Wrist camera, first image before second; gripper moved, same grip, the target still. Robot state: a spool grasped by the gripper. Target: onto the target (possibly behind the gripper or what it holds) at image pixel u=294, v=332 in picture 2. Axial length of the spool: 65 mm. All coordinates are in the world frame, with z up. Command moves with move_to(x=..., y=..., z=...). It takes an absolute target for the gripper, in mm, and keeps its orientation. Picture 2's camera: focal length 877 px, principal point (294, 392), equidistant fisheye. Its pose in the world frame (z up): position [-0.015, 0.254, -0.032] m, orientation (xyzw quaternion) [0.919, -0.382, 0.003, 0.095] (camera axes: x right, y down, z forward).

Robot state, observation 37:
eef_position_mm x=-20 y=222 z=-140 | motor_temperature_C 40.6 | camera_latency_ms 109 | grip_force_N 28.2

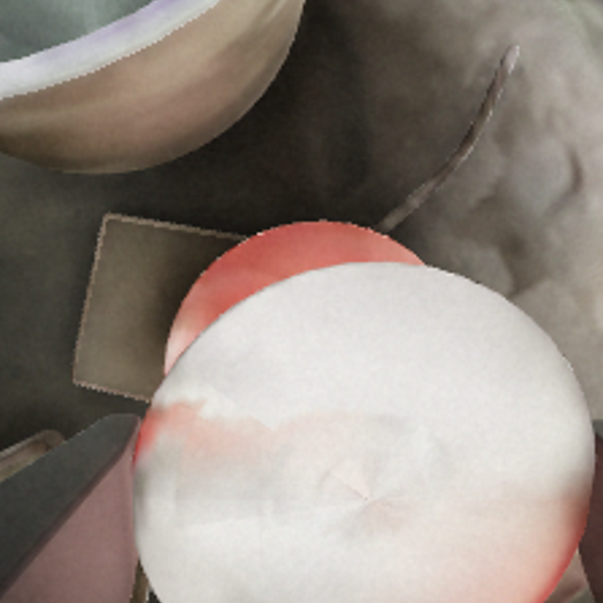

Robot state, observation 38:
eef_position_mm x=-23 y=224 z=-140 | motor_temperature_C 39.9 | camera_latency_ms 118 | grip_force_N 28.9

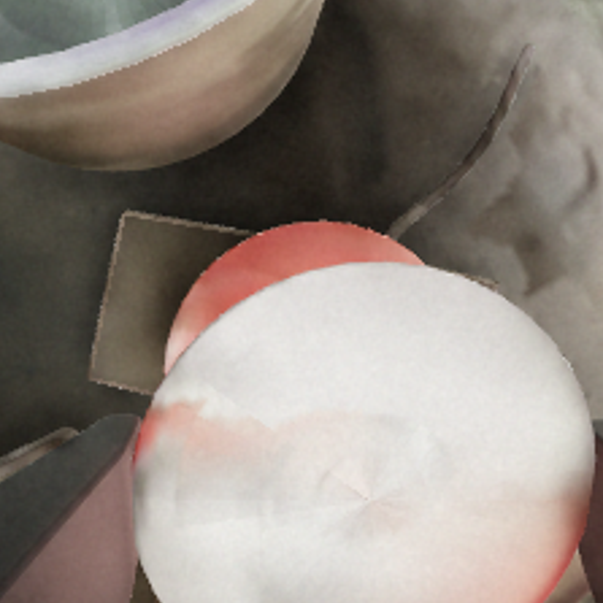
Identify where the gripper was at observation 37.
x=-20 y=222 z=-140
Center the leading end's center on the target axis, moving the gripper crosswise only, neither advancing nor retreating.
move_to(x=-21, y=230, z=-140)
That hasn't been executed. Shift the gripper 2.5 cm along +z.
move_to(x=-23, y=224, z=-115)
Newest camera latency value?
118 ms
